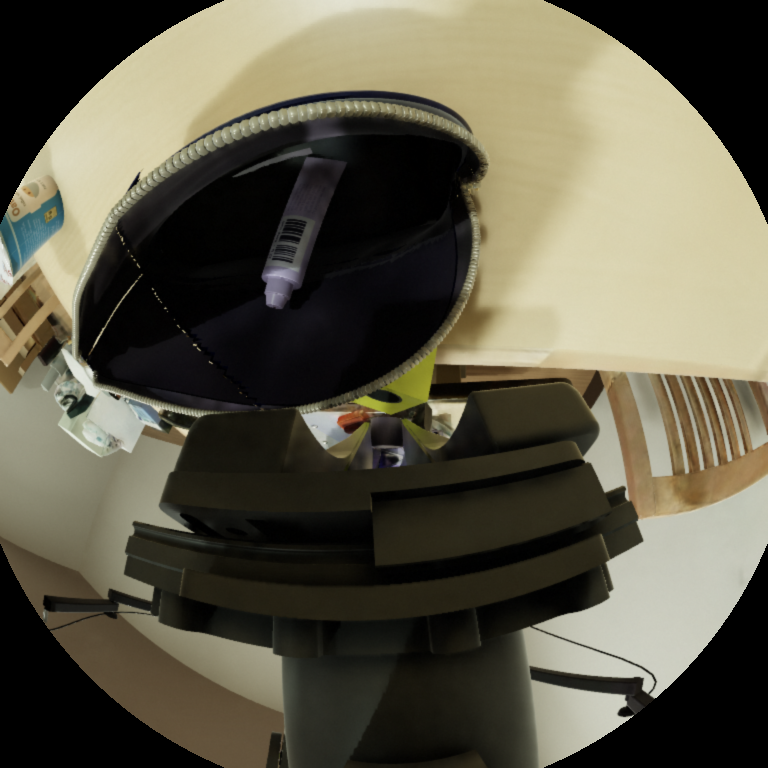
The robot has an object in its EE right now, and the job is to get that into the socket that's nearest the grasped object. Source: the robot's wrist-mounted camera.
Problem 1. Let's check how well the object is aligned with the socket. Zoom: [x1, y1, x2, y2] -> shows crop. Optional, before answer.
[350, 390, 450, 490]
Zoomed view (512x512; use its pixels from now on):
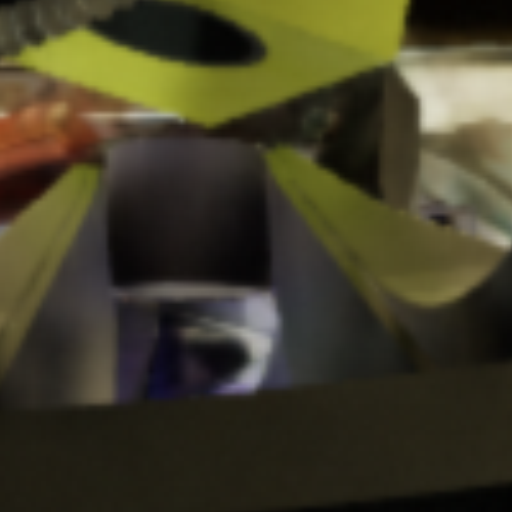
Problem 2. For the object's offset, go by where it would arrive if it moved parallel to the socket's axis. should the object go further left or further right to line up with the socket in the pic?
further left
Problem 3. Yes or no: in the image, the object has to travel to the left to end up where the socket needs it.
Yes
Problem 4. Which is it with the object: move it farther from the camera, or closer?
Move it closer to the camera, 4 mm.
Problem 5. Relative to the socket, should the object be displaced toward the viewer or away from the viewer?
Toward the viewer
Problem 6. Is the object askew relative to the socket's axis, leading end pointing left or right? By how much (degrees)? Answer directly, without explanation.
Left, 12 deg
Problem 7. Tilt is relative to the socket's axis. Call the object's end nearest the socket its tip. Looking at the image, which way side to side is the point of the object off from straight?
Left
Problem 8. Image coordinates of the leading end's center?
(189, 155)
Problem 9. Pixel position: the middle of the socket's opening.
(168, 31)
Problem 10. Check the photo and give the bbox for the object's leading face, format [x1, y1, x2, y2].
[105, 136, 273, 171]
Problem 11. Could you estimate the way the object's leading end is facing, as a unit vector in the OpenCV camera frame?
[0.02, -0.94, 0.33]
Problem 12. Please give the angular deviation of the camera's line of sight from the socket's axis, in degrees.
73 deg
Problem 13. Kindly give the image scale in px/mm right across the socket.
9.3
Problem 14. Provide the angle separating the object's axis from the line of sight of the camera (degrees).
78 deg
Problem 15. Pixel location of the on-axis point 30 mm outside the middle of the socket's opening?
(101, 303)
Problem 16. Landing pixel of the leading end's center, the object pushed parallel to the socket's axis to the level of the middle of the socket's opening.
(213, 53)
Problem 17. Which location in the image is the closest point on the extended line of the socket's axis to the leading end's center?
(142, 135)
